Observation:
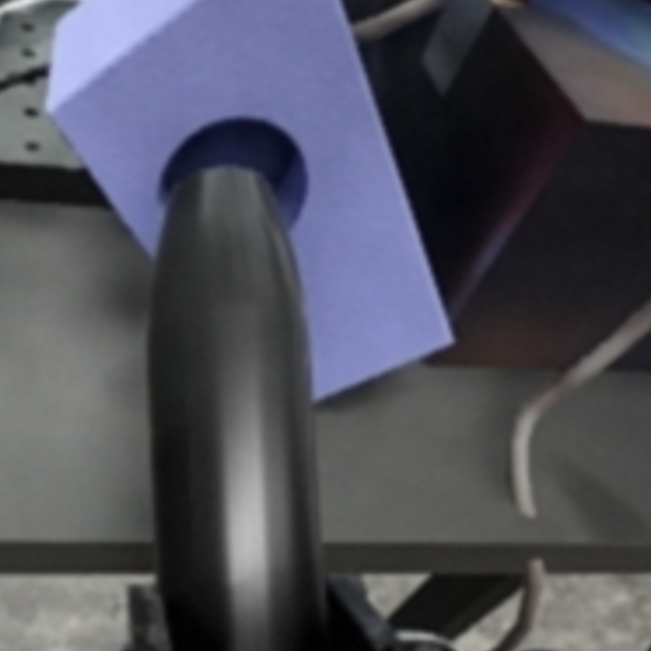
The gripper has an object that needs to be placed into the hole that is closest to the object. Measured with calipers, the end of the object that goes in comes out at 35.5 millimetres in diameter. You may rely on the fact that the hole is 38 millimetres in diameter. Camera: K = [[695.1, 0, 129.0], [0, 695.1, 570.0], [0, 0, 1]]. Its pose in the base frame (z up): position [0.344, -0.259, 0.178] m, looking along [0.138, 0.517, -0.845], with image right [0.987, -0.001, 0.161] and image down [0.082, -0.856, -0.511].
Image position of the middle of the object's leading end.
x=218, y=194
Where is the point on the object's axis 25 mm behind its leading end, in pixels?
x=223, y=294
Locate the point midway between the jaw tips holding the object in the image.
x=232, y=616
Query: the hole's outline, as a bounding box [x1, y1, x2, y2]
[157, 117, 307, 263]
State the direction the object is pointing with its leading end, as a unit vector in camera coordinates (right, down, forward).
[-0.04, -1.00, 0.06]
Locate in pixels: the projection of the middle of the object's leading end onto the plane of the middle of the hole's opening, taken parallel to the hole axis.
x=216, y=176
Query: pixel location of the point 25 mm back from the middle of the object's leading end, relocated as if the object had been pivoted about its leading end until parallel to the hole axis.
x=225, y=258
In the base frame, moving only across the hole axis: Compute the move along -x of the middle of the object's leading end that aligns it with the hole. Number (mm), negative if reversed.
-5.3
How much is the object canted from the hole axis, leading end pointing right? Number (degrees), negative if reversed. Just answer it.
+4
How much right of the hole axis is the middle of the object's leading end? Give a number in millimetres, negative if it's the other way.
-3.1
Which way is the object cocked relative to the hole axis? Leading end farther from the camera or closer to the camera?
closer
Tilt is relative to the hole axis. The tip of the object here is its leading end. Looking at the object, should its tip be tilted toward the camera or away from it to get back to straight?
away
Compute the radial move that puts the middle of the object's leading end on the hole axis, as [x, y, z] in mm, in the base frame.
[5.3, 0.0, -4.4]
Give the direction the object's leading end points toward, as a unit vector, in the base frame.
[-0.12, 0.88, 0.45]
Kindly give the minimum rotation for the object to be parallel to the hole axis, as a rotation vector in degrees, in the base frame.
[-27, 0, -7]
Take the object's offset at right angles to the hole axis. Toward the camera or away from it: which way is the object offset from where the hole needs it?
Toward
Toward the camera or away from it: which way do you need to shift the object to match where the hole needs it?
Away
